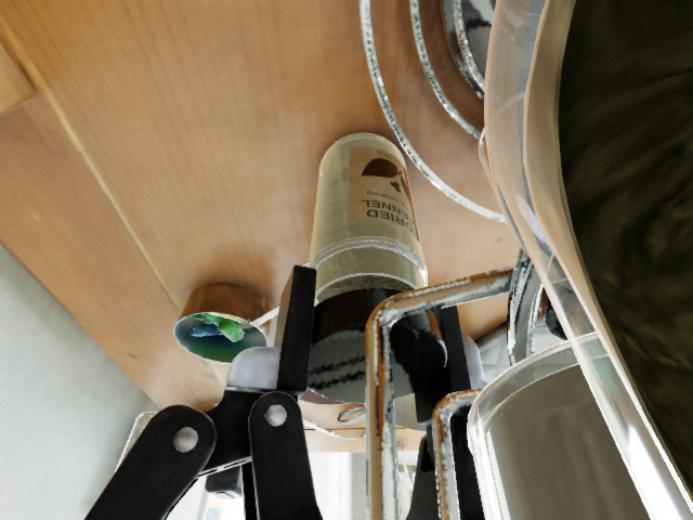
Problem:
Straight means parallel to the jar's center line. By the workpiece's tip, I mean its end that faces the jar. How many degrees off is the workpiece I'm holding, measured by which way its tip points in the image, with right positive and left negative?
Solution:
-3.5°
